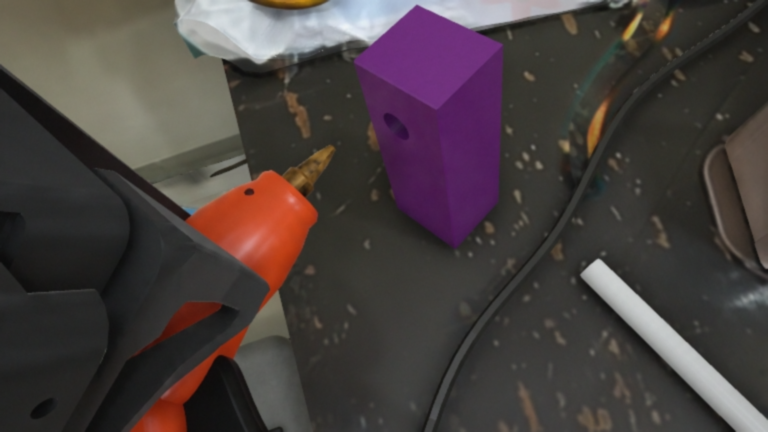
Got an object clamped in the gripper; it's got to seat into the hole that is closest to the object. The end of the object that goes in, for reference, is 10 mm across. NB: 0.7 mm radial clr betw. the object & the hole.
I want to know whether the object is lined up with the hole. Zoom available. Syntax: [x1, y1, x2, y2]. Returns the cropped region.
[210, 30, 430, 250]
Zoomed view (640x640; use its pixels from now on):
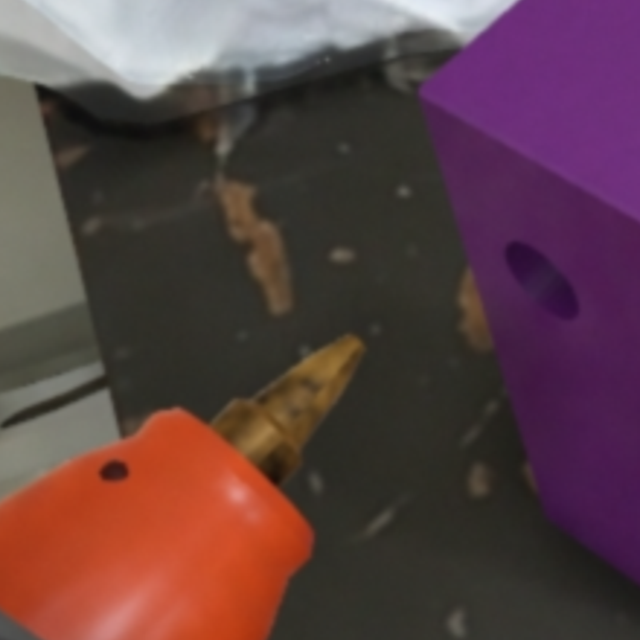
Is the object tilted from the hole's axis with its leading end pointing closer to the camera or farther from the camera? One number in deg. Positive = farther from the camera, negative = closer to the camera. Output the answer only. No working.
-3
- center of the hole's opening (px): x=541, y=281
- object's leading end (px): x=357, y=341
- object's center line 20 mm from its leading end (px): x=229, y=471
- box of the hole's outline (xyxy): [505, 241, 579, 319]
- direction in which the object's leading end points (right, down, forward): [0.66, -0.72, 0.20]
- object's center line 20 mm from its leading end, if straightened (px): x=224, y=465
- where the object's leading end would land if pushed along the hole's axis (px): x=485, y=221
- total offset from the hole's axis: 9.2 mm
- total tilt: 4°
